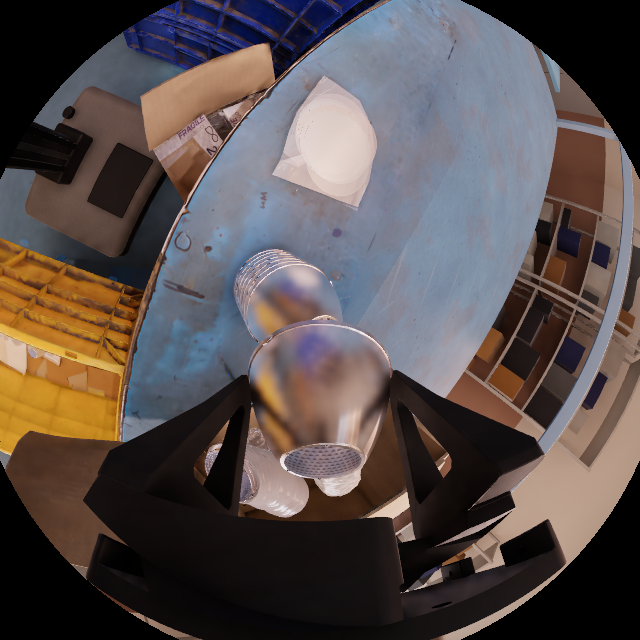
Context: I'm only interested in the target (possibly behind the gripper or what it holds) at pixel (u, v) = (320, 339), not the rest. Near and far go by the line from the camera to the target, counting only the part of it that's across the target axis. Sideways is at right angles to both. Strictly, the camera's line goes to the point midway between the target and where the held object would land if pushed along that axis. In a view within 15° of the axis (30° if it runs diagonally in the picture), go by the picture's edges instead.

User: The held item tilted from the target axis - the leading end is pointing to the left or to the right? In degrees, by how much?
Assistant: 23° right
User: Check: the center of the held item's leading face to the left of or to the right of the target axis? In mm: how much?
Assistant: 14.5 mm left
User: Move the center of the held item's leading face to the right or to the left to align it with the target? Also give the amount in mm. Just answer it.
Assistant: 14.5 mm right
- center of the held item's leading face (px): (320, 381)
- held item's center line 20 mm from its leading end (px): (321, 413)
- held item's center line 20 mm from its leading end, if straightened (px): (341, 408)
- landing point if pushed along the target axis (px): (297, 350)
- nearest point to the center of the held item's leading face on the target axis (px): (346, 367)
